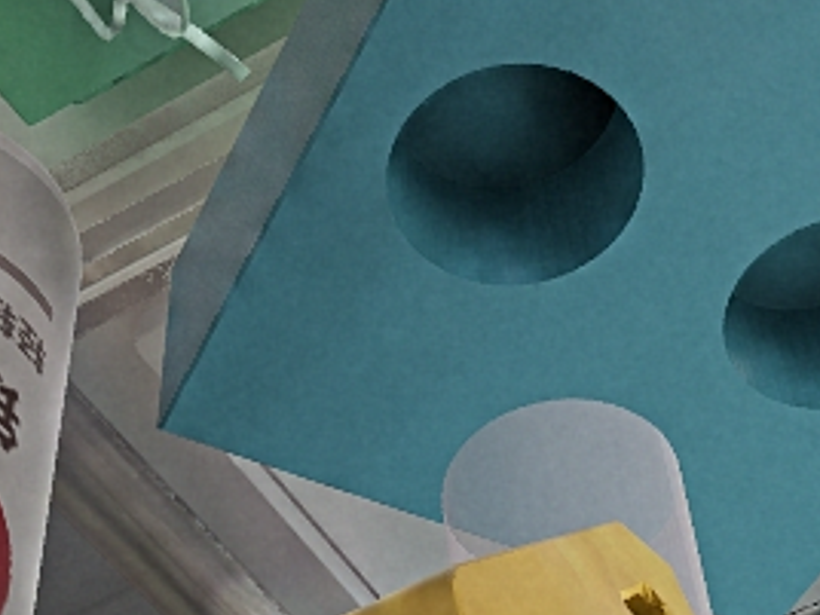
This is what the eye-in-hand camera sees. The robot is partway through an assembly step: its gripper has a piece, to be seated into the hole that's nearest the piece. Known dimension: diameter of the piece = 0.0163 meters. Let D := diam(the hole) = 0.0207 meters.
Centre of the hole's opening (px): [515, 179]
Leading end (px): [561, 492]
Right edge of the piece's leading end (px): [680, 473]
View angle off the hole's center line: 33°
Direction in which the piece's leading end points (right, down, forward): [-0.09, -0.65, 0.75]
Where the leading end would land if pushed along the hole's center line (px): [520, 225]
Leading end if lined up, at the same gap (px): [556, 443]
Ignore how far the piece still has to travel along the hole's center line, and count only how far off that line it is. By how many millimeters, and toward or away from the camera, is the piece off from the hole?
4 mm away from the camera.
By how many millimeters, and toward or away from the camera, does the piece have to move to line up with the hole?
4 mm toward the camera.
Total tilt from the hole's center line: 0°
